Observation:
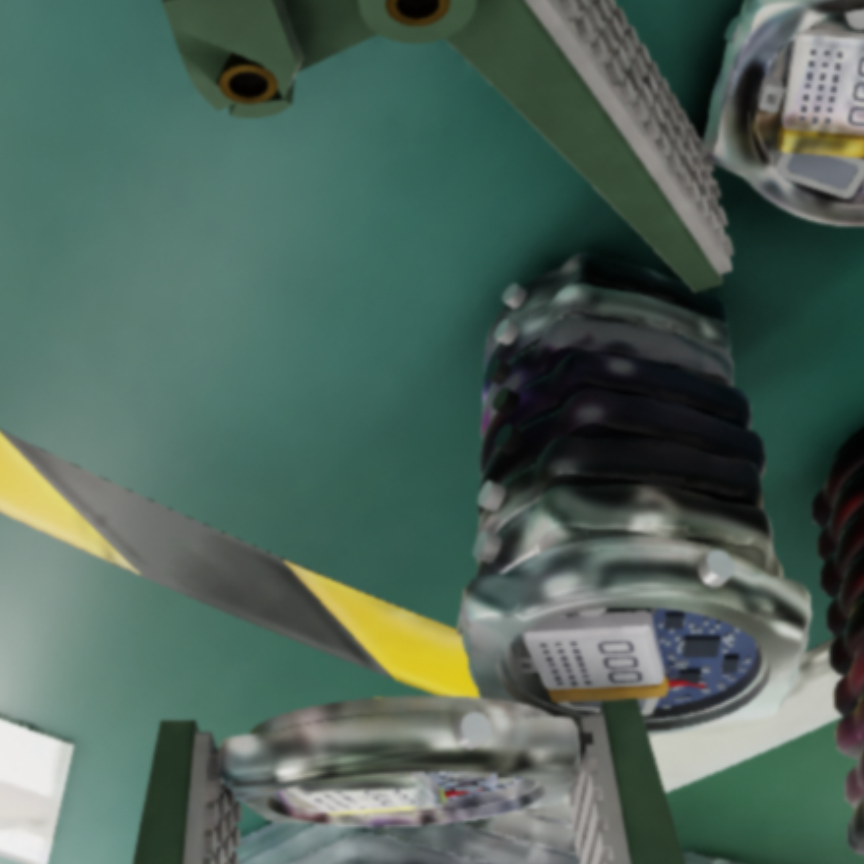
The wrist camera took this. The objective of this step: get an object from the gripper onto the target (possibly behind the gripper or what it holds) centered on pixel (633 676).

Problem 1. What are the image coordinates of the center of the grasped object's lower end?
(403, 735)
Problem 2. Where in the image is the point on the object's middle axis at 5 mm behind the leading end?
(405, 770)
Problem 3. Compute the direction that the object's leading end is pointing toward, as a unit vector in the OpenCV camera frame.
[-0.06, -0.81, 0.58]
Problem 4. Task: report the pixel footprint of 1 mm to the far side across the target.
3.4
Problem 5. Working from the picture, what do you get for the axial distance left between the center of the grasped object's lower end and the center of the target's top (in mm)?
9
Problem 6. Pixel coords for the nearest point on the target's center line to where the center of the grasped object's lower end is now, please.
(630, 738)
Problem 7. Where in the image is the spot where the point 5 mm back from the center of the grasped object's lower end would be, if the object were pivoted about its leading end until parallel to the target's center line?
(397, 768)
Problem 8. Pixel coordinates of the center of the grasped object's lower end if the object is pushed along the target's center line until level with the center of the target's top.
(412, 676)
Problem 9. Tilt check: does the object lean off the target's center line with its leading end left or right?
left
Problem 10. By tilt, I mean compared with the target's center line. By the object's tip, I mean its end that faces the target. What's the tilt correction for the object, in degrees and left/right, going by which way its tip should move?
11° right
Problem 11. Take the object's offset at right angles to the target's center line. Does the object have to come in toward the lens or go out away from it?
in
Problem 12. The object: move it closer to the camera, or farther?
Closer
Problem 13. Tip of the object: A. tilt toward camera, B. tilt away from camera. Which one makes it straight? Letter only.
B
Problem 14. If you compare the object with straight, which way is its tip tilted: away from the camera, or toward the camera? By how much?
Toward the camera, 9 degrees
